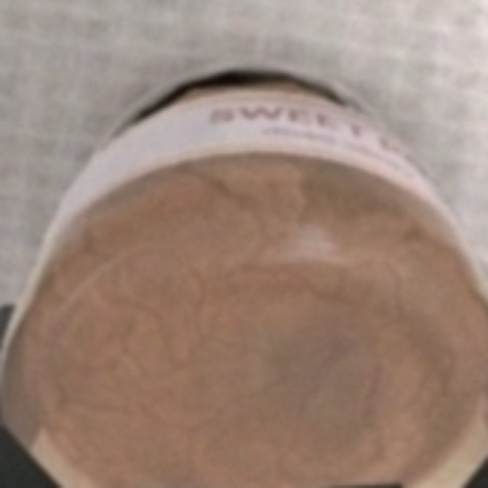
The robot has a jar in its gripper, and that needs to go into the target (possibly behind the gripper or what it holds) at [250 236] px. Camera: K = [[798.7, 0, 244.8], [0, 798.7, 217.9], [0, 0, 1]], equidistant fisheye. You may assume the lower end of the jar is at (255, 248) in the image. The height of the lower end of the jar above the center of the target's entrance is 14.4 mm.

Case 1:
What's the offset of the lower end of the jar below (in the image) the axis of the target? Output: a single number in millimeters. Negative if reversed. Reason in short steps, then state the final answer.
Leading end at (255, 248), target at (250, 236)
Gap along the axis ≈ 14.4 mm
Pushed straight in, it lands at (254, 234)
Its miss has a component of 1.7 px up in the image
Scale that way ≈ 4.17 px/mm
Offset = 1.7 / 4.17 = 0.4 mm
So: -0.4
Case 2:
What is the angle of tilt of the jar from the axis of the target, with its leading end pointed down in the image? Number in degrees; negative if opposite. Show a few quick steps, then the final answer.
Leading end at (255, 248)
50 mm back along its center line: (258, 398)
If it were straight, that would be at (259, 321)
The difference has a component of 82.2 px down in the image
At about 5.81 px/mm, that's 82.2 / 5.81 = 14.1 mm
Its back end leans asin(14.1 / 50) = 16° that way, so its leading end points up in the image
So: -16
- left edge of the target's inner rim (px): (86, 236)
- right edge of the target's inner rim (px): (412, 236)
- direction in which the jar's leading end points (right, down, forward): [0.00, -0.46, 0.89]
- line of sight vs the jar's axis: 29 degrees
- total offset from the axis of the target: 1.2 mm
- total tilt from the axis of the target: 16 degrees
